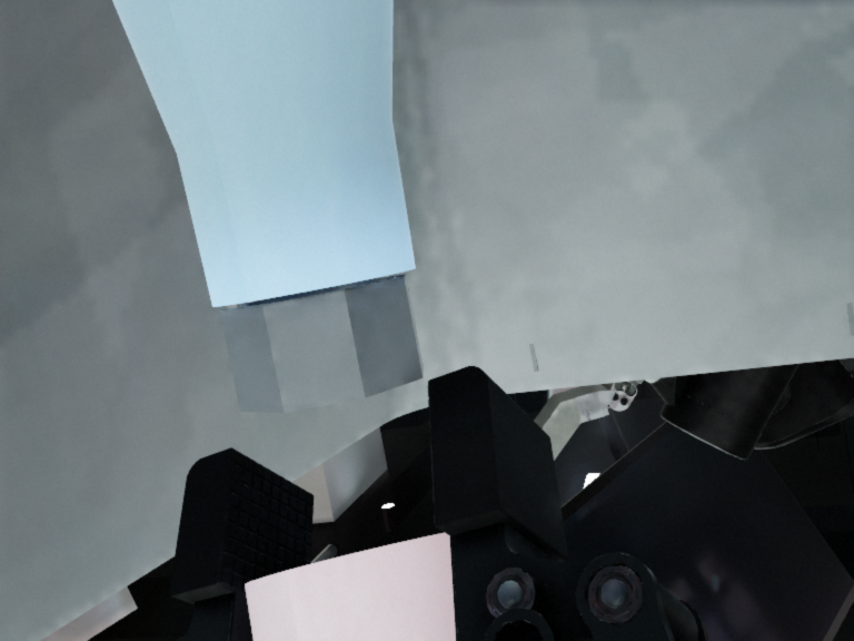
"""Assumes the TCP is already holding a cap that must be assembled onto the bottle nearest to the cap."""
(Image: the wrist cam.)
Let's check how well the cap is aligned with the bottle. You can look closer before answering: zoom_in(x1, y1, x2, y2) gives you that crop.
zoom_in(200, 251, 590, 641)
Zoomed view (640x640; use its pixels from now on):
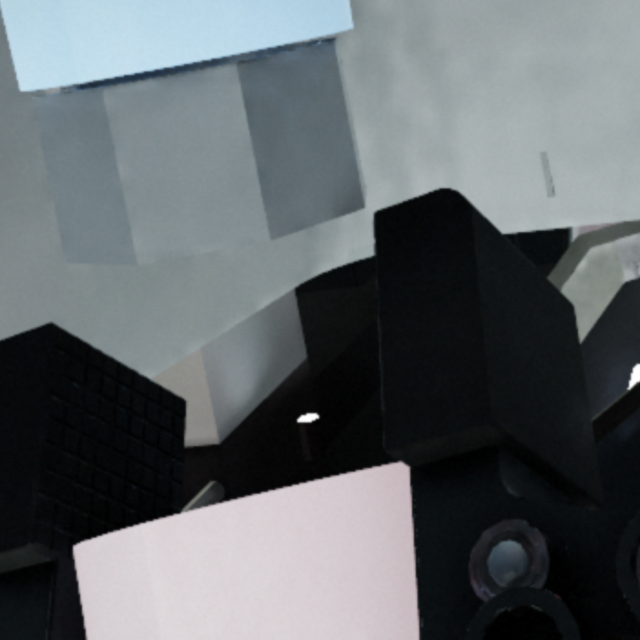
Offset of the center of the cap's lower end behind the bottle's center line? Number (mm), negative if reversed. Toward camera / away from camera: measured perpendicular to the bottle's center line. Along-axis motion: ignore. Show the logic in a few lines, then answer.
Leading end at [277, 498], bottle at [222, 225]
Gap along the axis ≈ 19.6 mm
Pushed straight on, it lands at [226, 241]
Its miss has a component of 16.4 px toward the viewer
Scale that way ≈ 2.03 px/mm
Offset = 16.4 / 2.03 = 8.1 mm
So: -8.1
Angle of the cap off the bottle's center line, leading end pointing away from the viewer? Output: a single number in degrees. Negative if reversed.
22
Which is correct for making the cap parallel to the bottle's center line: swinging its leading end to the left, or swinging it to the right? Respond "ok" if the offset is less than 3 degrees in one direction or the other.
ok
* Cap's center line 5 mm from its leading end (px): [291, 568]
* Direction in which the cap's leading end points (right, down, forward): [-0.23, -0.93, 0.29]
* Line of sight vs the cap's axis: 88 degrees
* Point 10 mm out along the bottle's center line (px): [246, 348]
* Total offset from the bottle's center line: 8.1 mm
